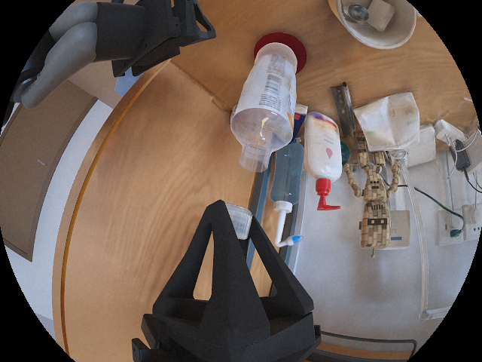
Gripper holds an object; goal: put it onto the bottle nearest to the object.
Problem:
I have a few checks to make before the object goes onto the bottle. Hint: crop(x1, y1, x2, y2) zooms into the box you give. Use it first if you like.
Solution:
crop(200, 120, 300, 220)
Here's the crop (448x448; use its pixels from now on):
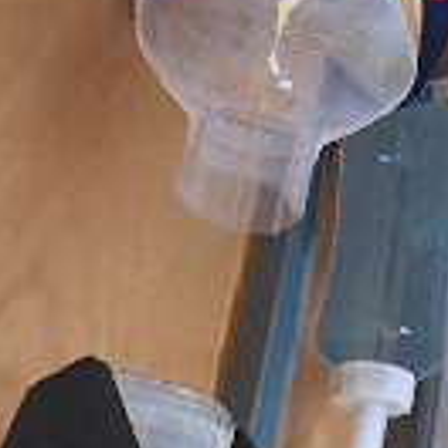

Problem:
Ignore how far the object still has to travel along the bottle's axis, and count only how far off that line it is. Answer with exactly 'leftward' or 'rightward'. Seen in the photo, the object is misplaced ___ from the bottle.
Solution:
leftward

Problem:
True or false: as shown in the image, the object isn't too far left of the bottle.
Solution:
False

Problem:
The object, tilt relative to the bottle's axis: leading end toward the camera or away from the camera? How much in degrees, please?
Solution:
0 deg

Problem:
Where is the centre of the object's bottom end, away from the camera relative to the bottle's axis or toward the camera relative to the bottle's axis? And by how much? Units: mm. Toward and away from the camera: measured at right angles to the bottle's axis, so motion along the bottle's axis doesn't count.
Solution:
toward, 6.2 mm

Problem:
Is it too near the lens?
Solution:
Yes

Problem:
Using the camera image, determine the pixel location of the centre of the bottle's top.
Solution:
(237, 203)

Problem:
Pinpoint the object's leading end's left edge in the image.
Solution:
(61, 375)

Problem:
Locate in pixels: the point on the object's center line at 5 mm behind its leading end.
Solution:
(137, 426)

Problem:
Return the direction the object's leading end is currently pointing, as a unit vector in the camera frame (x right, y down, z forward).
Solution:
[0.22, -0.90, 0.38]

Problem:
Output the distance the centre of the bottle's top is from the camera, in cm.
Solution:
13.8 cm

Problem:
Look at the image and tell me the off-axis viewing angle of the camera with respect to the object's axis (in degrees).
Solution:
77 deg

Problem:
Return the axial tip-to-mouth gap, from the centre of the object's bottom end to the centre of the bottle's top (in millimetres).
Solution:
39.8 mm

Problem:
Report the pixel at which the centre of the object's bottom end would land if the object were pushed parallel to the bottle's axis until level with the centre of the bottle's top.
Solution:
(202, 178)
